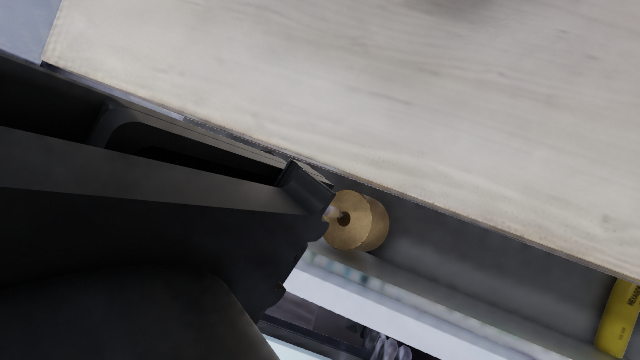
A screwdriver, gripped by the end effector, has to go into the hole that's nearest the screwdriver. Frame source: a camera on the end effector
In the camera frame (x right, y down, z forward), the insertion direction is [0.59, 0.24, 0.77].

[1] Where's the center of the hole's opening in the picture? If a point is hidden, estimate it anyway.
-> (343, 218)

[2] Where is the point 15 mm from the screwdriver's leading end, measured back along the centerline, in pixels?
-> (333, 212)

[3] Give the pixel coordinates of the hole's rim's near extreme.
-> (350, 220)

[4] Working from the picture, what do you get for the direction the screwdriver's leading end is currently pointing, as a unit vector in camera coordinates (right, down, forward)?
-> [0.58, 0.24, 0.78]

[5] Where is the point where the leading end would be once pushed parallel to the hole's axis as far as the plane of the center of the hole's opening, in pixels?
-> (342, 215)

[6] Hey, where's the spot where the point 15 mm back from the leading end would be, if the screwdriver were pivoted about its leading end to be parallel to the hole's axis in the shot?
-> (333, 212)
